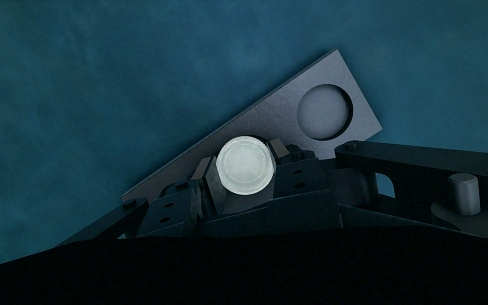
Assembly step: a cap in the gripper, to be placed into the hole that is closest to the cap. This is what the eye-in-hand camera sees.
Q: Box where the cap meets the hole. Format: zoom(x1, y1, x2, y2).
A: zoom(190, 100, 320, 230)
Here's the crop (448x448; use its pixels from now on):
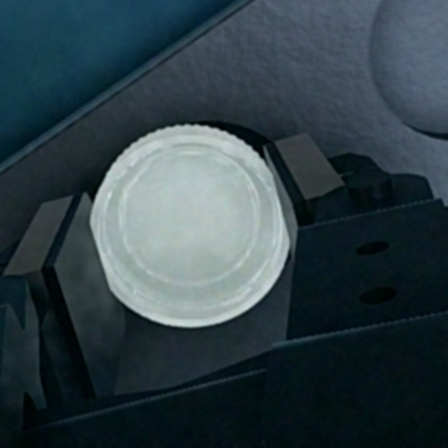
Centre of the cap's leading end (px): (189, 213)
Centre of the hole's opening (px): (210, 213)
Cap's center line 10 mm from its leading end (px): (190, 231)
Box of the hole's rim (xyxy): [116, 121, 304, 301]
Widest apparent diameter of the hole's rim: 188 px
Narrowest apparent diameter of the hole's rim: 180 px
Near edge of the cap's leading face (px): (182, 123)
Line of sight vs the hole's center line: 16°
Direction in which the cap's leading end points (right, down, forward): [-0.01, -0.24, 0.97]
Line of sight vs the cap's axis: 16°

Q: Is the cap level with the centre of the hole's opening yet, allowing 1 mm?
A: Yes
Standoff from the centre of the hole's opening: 0.7 mm
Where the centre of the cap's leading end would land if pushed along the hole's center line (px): (189, 212)
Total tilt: 0°
